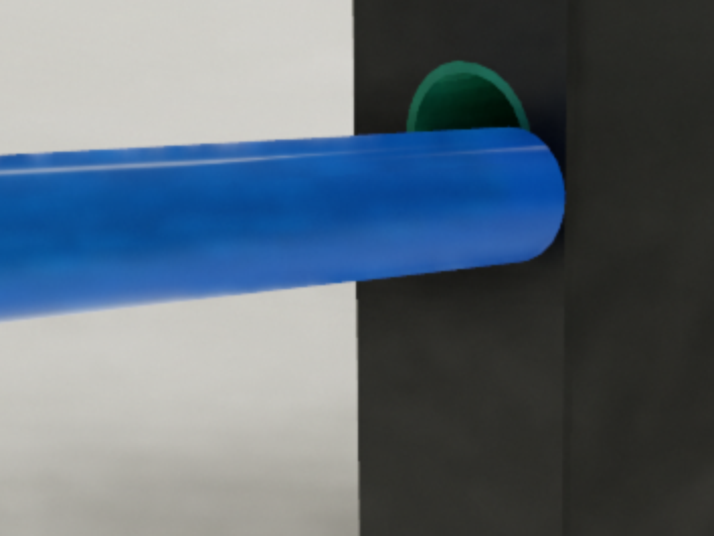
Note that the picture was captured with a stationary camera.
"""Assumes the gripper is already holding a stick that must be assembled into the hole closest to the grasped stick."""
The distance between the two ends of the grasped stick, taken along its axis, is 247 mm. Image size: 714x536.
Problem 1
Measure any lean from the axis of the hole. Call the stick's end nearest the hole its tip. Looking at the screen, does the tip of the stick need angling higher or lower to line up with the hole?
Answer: Higher
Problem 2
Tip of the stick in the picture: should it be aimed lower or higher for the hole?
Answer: higher
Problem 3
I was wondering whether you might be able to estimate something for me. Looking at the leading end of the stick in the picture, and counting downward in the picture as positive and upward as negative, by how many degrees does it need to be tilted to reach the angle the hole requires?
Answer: -3.6°
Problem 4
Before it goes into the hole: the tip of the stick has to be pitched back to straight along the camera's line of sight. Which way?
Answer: Toward the lens
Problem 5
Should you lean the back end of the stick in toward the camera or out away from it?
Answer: away
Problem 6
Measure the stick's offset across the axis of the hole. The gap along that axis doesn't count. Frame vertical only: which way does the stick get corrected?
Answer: Toward the top
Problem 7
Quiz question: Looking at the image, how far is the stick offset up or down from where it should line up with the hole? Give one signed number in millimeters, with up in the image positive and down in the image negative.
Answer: -3.4 mm
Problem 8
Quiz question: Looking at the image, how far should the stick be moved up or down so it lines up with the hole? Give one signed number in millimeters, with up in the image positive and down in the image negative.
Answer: +3.4 mm
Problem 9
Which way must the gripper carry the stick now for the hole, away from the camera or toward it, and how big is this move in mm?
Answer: Away from the camera, 3.7 mm.
